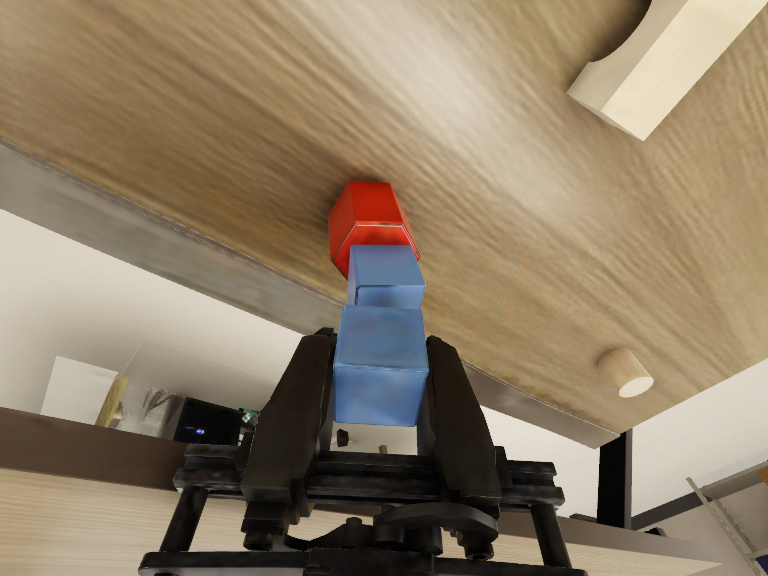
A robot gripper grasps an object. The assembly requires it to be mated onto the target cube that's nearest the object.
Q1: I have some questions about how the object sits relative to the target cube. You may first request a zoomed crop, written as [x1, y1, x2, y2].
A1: [270, 240, 470, 440]
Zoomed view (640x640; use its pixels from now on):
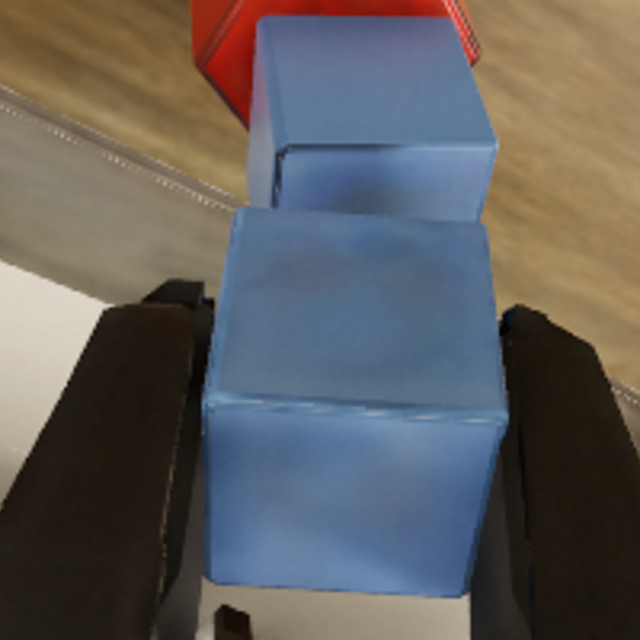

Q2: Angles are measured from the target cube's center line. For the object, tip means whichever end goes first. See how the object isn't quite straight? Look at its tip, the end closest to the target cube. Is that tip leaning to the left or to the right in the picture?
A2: Right

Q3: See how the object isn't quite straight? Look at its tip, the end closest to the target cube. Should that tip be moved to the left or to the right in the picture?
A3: Left

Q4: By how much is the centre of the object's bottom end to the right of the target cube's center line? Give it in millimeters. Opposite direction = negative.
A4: -4.8

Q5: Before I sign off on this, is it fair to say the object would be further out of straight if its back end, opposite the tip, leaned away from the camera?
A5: No

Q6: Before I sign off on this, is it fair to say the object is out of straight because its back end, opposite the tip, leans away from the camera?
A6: No

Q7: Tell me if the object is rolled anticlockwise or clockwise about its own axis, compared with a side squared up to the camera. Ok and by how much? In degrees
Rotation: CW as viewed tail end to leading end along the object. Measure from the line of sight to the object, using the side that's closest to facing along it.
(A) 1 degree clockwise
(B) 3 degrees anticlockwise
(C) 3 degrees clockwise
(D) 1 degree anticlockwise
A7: C

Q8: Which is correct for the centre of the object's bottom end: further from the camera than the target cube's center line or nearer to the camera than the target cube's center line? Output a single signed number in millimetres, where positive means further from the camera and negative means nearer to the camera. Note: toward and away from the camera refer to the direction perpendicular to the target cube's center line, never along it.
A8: -0.7

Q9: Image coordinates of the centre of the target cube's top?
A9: [375, 233]

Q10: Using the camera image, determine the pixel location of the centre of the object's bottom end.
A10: [351, 309]

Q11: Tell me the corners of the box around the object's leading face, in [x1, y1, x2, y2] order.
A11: [228, 204, 488, 401]

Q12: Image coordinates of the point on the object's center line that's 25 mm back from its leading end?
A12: [346, 473]

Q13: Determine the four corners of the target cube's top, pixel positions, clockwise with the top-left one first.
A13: [274, 144], [502, 144], [462, 309], [260, 315]

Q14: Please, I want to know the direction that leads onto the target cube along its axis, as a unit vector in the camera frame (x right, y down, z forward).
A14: [-0.14, -0.64, 0.75]

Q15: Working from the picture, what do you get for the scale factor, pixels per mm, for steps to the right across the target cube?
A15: 7.7

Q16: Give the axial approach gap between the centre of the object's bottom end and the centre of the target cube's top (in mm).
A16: 12.7 mm

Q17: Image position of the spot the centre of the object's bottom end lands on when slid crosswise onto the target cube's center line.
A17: [390, 305]

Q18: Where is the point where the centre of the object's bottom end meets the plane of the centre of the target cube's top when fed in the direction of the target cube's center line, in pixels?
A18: [338, 236]

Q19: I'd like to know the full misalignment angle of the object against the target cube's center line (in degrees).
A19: 10 degrees
